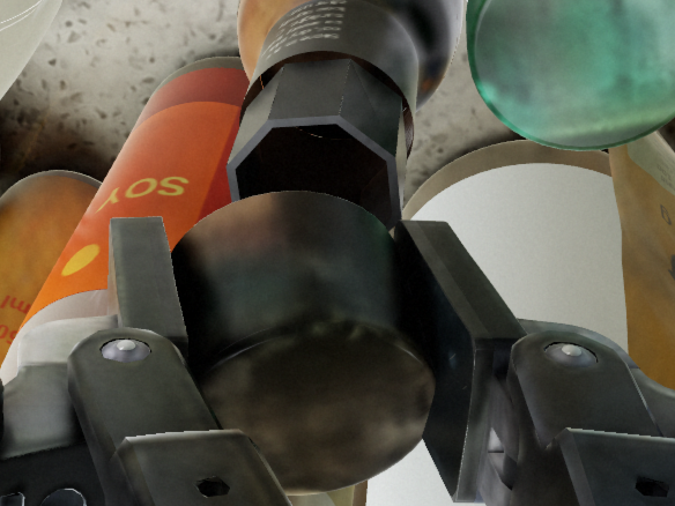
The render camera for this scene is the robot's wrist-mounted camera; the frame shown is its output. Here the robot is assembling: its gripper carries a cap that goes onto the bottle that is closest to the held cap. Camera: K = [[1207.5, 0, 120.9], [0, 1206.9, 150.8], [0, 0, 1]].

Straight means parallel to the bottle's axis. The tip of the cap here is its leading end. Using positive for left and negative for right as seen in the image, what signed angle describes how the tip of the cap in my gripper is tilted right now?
16°

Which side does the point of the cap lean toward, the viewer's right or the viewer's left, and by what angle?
The viewer's left, 16°

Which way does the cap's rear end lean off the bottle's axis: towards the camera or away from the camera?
Away

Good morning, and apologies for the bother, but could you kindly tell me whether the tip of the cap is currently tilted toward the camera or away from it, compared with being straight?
Toward

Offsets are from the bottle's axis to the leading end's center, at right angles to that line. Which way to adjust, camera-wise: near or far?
Near.
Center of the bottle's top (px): [313, 191]
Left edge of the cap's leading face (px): [160, 276]
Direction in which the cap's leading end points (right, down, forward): [-0.03, -0.62, 0.78]
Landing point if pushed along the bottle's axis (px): [298, 197]
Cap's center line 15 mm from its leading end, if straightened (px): [265, 343]
